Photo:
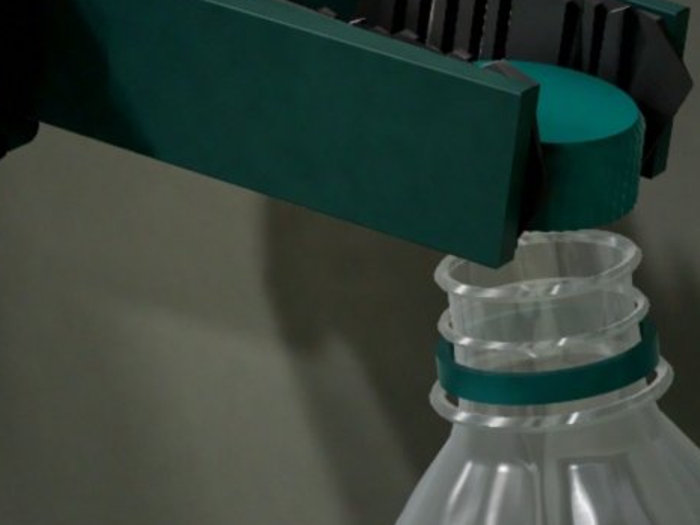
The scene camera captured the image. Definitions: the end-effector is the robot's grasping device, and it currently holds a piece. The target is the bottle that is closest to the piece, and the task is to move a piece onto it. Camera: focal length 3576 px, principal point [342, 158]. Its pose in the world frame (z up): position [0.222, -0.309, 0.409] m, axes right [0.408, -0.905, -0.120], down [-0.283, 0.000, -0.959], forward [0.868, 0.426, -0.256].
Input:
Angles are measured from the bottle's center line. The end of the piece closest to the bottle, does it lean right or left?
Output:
It leans left.
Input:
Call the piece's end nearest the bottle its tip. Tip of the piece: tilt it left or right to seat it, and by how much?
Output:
Right by 12°
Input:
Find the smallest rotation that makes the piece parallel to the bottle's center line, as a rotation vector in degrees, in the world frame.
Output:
[-14, 2, 0]
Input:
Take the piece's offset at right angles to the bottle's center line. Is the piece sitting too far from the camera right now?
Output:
Yes
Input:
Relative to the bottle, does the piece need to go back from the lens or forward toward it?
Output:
Forward toward the lens, 1.2 mm.
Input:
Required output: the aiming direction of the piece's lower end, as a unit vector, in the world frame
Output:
[0.03, 0.24, -0.97]
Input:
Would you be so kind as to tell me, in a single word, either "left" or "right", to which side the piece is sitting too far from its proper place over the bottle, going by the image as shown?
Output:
left
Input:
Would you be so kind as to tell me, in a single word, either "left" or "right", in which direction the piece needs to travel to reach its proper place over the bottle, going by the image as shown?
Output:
right
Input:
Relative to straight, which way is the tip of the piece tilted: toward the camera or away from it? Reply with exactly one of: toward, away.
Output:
away
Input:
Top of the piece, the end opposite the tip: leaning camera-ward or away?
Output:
Camera-ward
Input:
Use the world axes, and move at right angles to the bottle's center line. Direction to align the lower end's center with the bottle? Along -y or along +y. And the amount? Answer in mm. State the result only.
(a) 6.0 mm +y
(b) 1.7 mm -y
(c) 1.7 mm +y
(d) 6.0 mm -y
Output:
b
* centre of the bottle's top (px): [537, 258]
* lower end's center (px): [518, 184]
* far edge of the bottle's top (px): [533, 228]
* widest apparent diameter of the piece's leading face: 240 px
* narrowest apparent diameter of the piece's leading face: 91 px
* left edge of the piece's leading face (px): [398, 173]
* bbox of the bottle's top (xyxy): [432, 227, 641, 290]
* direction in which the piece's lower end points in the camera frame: [-0.09, 0.92, 0.38]
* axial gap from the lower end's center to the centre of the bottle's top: 10.2 mm
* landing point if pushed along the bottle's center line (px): [526, 256]
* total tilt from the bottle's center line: 14 deg
